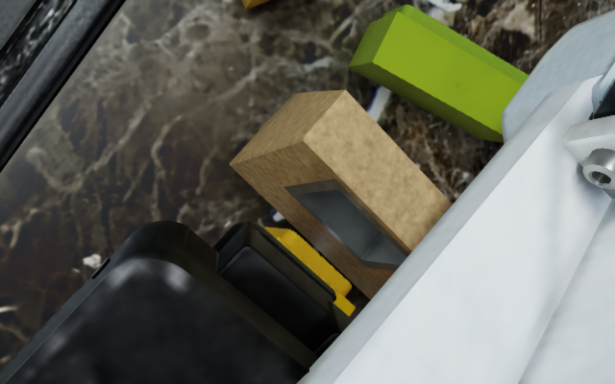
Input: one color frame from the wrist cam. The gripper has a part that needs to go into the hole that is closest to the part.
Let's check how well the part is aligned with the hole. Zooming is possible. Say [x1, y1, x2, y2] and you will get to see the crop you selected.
[220, 150, 450, 380]
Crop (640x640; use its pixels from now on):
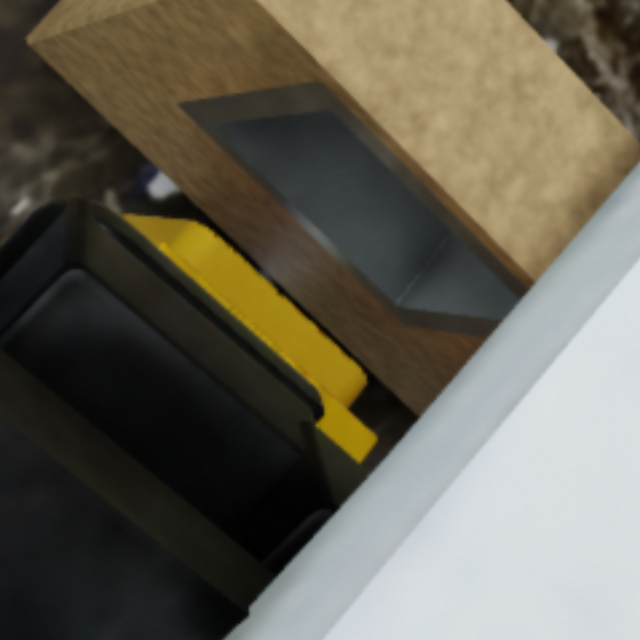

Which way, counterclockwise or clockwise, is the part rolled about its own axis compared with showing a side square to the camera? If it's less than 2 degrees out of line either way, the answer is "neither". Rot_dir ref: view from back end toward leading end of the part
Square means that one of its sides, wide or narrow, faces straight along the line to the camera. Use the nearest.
Clockwise

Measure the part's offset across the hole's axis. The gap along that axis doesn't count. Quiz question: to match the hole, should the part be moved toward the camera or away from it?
Toward it

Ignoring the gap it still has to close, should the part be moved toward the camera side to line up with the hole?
Yes

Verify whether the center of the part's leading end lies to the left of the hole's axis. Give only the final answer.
Yes

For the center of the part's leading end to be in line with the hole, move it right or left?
Right

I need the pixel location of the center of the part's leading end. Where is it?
[242, 293]

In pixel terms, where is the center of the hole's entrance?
[367, 218]

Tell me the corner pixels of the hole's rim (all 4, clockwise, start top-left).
[210, 124], [330, 110], [545, 325], [397, 306]

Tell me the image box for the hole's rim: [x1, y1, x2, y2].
[210, 110, 545, 325]

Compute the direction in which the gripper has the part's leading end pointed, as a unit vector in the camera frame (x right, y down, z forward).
[0.61, -0.74, 0.28]

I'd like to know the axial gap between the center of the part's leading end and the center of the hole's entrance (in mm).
14.3

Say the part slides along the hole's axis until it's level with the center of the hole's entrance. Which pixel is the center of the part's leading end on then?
[321, 196]

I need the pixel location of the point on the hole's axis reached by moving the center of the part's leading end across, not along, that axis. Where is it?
[287, 319]
